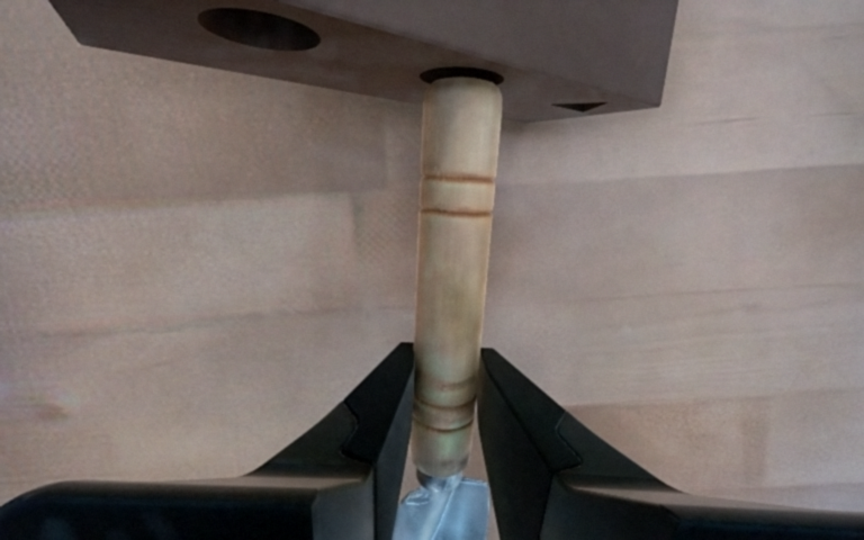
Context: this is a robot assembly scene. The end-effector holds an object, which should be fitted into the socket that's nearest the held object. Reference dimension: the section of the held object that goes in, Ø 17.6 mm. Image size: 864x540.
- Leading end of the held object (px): [463, 81]
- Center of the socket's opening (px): [461, 78]
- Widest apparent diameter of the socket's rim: 85 px
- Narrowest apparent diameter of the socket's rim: 22 px
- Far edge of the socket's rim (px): [460, 88]
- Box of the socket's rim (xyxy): [419, 66, 504, 88]
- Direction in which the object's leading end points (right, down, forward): [0.04, -0.97, -0.25]
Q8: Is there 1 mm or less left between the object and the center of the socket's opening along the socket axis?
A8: Yes
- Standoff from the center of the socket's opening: 0.5 mm
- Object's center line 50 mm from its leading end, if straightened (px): [448, 302]
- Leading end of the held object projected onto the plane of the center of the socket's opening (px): [463, 79]
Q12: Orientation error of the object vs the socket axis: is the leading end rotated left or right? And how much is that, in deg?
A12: Left, 0.6 degrees
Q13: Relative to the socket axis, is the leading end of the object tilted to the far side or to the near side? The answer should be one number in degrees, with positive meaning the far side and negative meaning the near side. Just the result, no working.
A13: -1.8
